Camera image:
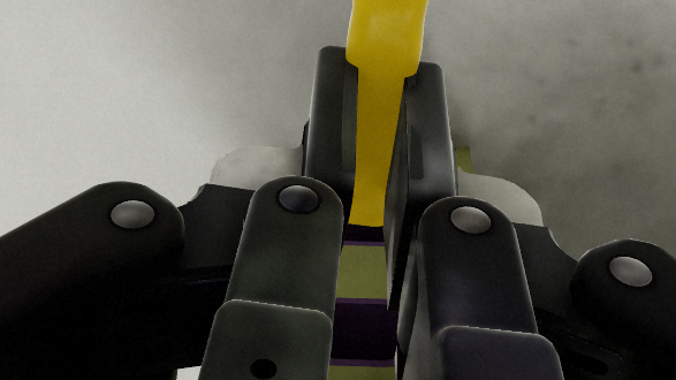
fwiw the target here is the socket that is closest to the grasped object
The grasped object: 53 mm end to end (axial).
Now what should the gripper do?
Swing the grasped object's back end 6.2° to the left and 9.4° further from the camera, pivoting on its leading end. Move the grasped object 3.4 mm nearer to the camera. Then guide it straight in.
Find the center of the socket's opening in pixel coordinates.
(360, 330)
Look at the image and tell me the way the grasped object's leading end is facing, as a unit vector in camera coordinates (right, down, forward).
[-0.08, 0.86, 0.50]
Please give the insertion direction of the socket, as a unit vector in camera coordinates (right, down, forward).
[0.02, 0.94, 0.35]
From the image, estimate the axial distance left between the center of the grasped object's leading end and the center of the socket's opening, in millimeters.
22.1 mm
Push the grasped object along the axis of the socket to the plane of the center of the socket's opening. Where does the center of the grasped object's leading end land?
(361, 319)
